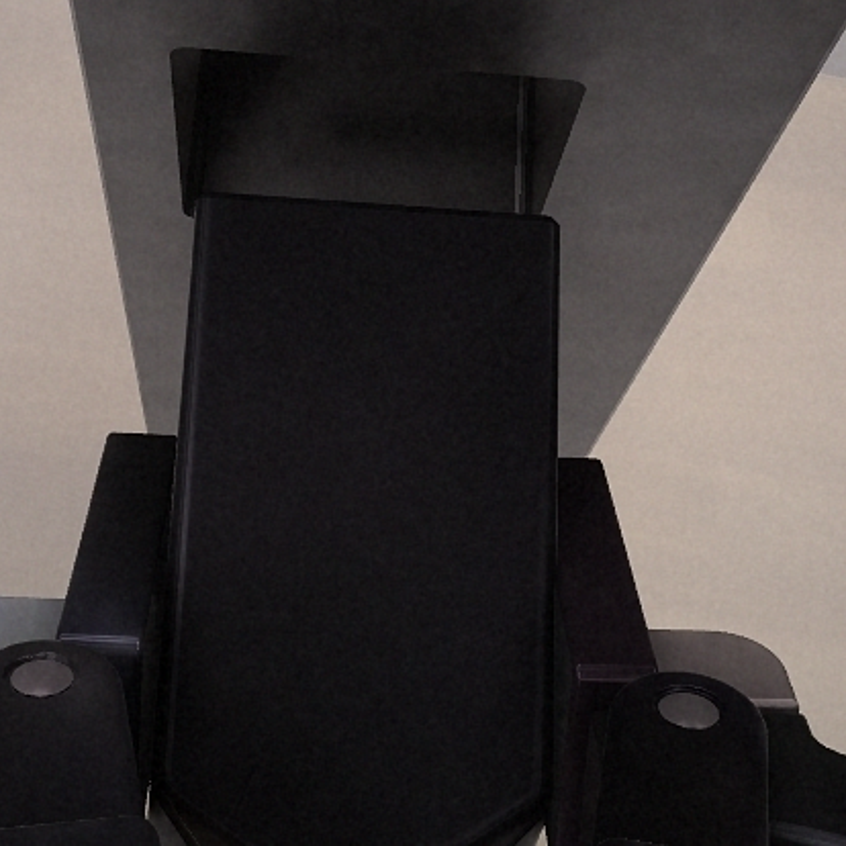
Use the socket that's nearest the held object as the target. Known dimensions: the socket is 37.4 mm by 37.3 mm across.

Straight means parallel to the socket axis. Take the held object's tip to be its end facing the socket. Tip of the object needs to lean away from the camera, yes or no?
Yes
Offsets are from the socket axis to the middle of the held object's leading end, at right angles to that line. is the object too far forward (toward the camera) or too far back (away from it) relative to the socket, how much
too far back, 7.3 mm
